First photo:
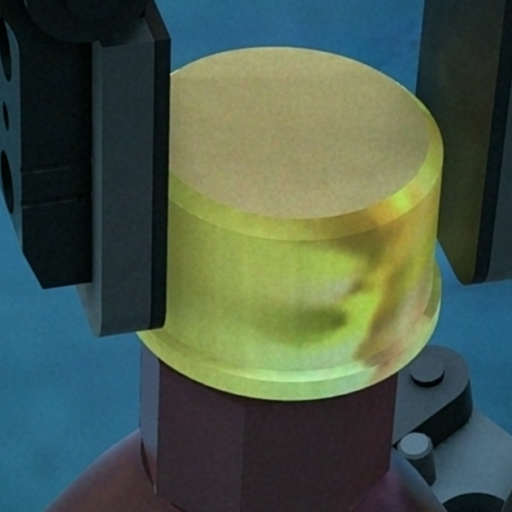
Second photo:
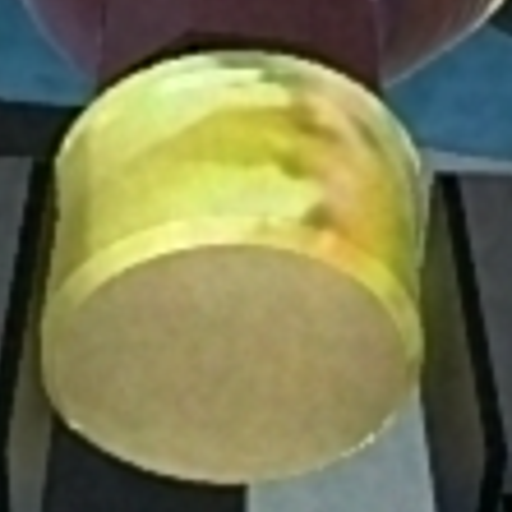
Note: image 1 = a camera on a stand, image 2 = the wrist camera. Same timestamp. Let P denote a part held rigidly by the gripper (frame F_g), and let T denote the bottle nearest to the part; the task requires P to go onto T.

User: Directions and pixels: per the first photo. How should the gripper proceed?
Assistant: Shift the part 1.4 mm away from the camera. Then guide it straight on.
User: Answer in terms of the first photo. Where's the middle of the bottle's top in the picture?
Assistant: x=271, y=319
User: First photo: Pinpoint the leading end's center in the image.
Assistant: x=281, y=297
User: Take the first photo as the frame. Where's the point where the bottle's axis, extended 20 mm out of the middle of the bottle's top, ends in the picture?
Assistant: x=278, y=172
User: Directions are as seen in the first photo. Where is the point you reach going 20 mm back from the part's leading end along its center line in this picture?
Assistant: x=292, y=149
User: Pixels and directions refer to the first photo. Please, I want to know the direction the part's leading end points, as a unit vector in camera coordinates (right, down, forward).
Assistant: [-0.05, 0.76, 0.64]
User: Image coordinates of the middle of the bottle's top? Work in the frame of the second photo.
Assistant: x=236, y=153
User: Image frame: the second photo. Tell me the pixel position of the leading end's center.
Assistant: x=239, y=196
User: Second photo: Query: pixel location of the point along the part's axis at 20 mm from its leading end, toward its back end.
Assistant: x=238, y=349
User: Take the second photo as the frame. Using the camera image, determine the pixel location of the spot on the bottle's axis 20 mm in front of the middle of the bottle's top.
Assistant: x=231, y=298
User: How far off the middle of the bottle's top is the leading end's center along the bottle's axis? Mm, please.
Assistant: 4.3 mm
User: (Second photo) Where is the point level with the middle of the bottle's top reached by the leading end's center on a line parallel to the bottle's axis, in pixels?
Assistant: x=240, y=167
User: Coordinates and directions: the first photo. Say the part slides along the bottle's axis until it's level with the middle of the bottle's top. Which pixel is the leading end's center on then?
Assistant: x=279, y=328
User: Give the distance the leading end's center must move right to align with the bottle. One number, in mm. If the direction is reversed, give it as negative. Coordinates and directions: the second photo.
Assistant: -0.4
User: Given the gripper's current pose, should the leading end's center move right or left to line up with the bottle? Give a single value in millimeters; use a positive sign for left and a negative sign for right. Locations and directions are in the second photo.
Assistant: 0.4
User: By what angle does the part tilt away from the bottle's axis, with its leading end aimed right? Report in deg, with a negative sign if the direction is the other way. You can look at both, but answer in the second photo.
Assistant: -0.8
